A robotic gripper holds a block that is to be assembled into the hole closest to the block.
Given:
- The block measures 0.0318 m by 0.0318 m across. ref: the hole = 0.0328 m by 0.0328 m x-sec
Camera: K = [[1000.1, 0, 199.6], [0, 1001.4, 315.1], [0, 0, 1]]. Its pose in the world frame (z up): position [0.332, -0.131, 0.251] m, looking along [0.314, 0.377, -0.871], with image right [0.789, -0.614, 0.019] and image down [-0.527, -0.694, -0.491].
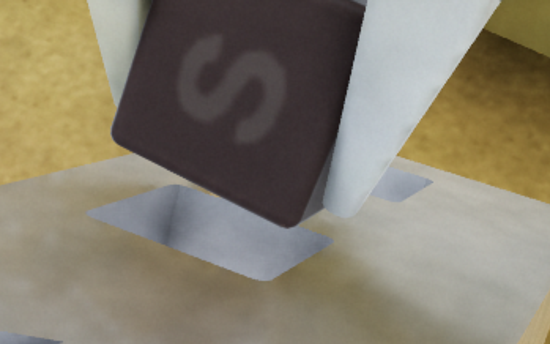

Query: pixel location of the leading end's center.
(234, 171)
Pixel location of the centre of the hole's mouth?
(215, 227)
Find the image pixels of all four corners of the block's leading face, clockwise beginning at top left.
(102, 141), (190, 118), (350, 196), (289, 236)
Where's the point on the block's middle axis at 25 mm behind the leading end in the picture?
(294, 16)
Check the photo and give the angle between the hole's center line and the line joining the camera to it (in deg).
73°
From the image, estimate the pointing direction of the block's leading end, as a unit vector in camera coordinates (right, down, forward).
[-0.33, 0.84, 0.42]
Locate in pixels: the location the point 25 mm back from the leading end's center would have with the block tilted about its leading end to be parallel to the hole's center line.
(272, 8)
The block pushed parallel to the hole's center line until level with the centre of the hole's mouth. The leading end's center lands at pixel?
(218, 238)
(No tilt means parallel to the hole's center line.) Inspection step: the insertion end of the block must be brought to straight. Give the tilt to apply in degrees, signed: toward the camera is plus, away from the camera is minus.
3°
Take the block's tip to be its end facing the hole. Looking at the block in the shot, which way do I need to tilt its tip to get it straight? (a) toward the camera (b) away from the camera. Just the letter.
a
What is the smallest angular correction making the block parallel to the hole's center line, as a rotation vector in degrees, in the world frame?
[-6, -2, 5]
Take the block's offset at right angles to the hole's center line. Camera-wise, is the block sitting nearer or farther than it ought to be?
nearer
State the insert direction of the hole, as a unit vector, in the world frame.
[-0.52, -0.35, -0.78]
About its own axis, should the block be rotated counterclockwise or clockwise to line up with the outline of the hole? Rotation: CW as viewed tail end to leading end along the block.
clockwise
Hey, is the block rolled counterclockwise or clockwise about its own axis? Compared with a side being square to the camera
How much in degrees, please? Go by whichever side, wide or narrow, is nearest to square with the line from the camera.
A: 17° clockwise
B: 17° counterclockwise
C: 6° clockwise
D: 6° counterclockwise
A
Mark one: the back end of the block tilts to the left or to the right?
right
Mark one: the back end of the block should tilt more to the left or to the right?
left
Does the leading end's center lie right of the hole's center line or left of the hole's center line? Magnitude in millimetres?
right, 1.0 mm
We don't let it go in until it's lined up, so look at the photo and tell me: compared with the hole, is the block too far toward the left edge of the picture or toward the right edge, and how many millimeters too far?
Toward the right edge, 1.0 mm
